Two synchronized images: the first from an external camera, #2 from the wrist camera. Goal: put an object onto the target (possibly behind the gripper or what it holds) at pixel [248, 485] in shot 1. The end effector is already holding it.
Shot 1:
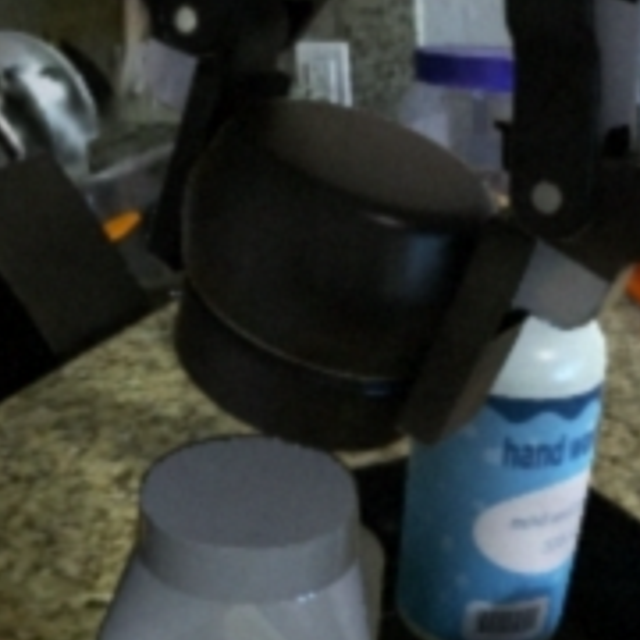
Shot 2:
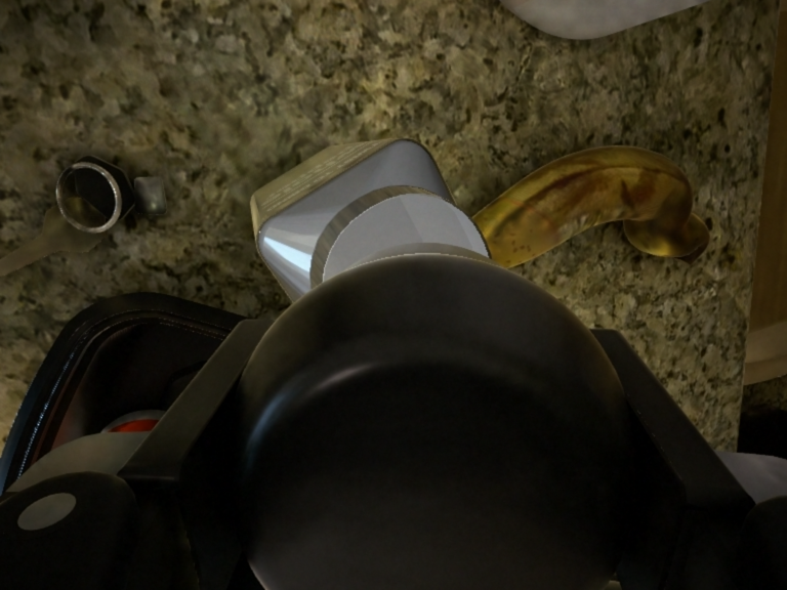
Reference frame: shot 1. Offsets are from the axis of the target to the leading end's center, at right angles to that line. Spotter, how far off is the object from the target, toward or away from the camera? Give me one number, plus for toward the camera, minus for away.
-5 mm

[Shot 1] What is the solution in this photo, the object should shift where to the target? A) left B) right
A

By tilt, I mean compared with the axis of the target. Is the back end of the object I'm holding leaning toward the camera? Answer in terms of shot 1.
Yes.

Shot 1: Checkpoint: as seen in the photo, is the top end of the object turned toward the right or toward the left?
right

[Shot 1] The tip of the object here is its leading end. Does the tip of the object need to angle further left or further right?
Further right

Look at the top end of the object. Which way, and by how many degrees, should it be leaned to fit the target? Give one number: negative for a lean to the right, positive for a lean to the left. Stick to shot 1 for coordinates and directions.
+16°
